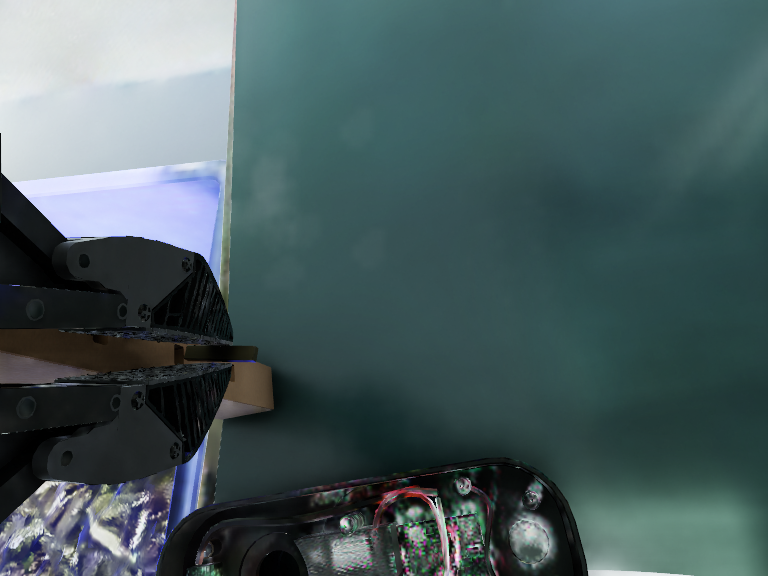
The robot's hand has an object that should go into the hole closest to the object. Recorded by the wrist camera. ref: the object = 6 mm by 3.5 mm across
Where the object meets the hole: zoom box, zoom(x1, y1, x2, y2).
zoom(150, 300, 260, 410)
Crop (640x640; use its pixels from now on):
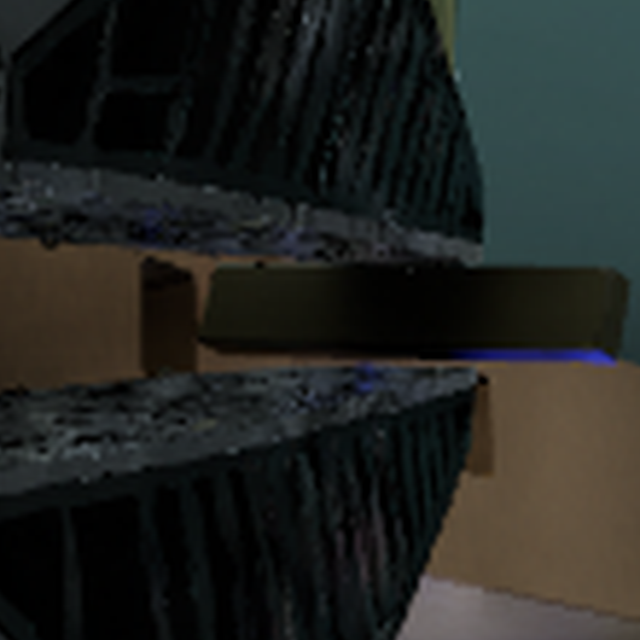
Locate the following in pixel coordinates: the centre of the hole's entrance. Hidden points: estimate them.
(169, 324)
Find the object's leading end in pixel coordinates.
(215, 309)
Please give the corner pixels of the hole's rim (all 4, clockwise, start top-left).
(141, 253), (195, 272), (196, 395), (141, 379)
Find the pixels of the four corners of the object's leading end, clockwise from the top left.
(211, 260), (238, 275), (219, 358), (192, 344)
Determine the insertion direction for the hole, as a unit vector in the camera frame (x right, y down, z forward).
[-0.97, 0.21, 0.14]
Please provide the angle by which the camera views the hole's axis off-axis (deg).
58°
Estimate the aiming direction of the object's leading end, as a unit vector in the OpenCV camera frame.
[-0.98, 0.01, 0.19]
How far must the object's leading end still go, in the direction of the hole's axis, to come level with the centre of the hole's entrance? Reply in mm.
6 mm
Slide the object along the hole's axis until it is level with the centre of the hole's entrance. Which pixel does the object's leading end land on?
(143, 324)
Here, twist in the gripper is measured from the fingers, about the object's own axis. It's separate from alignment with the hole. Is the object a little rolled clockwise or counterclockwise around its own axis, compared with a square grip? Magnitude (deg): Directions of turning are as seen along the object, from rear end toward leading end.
Unclear from this view: somewhere between 31° clockwise and 3° clockwise. A closer look or another angle would help.
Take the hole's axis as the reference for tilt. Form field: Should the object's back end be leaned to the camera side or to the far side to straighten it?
The back end should be leaned 2° to the far side.
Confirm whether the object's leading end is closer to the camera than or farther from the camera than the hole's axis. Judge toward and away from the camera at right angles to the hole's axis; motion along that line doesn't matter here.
Closer
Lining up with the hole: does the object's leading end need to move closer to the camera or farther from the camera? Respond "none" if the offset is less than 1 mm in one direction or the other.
Farther
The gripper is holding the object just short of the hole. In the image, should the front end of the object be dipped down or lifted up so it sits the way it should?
down
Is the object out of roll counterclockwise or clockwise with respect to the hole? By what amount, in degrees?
Unclear from this view: probably between 19° clockwise and 9° counterclockwise. A closer look or another angle would help.
